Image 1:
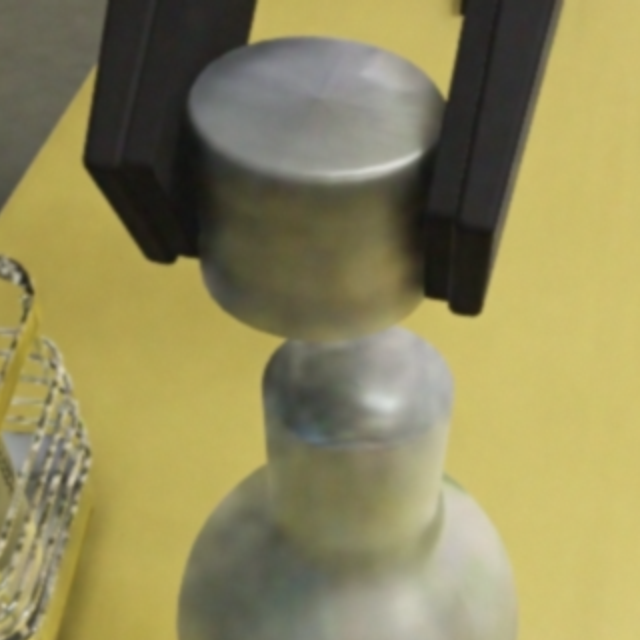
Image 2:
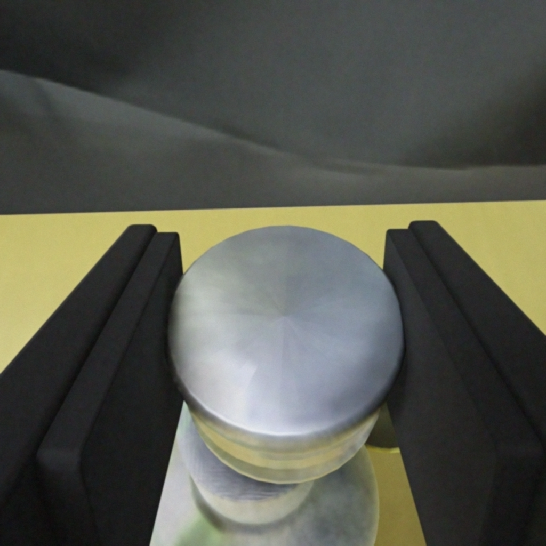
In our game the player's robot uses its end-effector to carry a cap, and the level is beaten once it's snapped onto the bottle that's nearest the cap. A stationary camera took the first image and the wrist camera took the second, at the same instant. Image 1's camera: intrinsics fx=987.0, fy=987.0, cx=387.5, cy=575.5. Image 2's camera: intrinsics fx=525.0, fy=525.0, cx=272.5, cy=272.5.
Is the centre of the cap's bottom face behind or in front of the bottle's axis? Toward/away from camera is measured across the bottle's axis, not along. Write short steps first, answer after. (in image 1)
Image 1: lower end at (317, 271), bottle at (358, 384)
Image 2: lower end at (283, 385), bottle at (250, 422)
Let g be the gap along the axis, d the offset away from image 1's camera, and s the offset to the right in image 1
s ≈ -5.7 mm
In image 1 it looks 13.7 mm out along the axis: 0.71 g + 0.71 d + 0.02 s = 13.7
In image 2 it looks 4.6 mm out along the axis: 0.32 g - 0.95 d - 0.05 s = 4.6
Solving: g = 18.0 mm, d = 1.5 mm
Final answer: behind

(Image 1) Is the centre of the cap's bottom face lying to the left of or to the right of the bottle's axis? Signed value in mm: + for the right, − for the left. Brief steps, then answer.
Lower end at (317, 271), bottle at (358, 384)
Gap along the axis ≈ 18.0 mm
Pushed straight on, it lands at (318, 375)
Its miss has a component of 40.6 px to the left
Scale that way ≈ 7.12 px/mm
Offset = 40.6 / 7.12 = 5.7 mm
Final answer: -5.7
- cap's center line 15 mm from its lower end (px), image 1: (318, 161)
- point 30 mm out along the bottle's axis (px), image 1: (366, 197)
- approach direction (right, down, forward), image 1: [-0.05, 0.56, 0.83]
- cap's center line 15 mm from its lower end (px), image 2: (284, 343)
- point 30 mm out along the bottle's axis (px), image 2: (240, 348)
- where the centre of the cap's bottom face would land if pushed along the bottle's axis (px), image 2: (283, 424)
